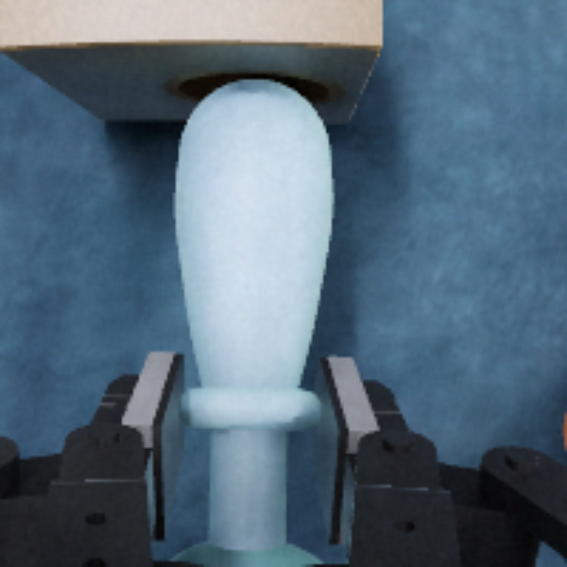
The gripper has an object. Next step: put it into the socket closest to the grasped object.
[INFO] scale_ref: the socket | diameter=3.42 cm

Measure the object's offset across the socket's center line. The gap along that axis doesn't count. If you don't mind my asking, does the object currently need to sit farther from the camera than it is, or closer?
farther
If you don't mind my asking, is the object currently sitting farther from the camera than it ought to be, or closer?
closer
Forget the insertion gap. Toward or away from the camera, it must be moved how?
Away from the camera
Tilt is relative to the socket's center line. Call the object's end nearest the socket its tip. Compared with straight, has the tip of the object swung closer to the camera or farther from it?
farther
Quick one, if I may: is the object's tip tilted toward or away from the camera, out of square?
Away
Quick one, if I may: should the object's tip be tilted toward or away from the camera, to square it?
Toward
